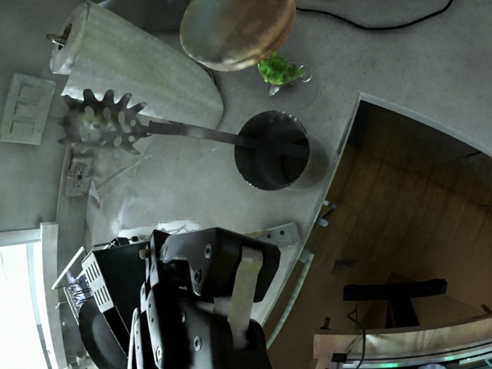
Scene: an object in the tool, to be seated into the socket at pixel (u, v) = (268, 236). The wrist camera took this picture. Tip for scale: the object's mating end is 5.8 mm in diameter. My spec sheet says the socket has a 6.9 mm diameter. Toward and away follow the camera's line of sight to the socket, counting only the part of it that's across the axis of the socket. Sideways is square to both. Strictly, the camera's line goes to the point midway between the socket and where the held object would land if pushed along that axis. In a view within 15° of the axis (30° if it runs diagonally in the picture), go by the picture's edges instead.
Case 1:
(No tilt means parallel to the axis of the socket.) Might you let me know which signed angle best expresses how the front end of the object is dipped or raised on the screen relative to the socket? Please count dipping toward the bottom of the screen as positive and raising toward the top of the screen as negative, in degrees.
+4°

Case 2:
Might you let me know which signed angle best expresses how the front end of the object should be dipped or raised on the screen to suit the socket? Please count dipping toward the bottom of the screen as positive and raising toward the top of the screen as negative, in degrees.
-4°

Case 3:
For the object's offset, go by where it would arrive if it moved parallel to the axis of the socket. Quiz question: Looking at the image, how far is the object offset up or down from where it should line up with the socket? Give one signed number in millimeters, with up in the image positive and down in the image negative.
+8 mm

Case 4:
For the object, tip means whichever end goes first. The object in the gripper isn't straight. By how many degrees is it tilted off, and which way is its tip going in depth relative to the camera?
5°, tip away from the camera

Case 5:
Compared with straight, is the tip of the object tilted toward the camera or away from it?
The tip is tilted 5° away from the camera.
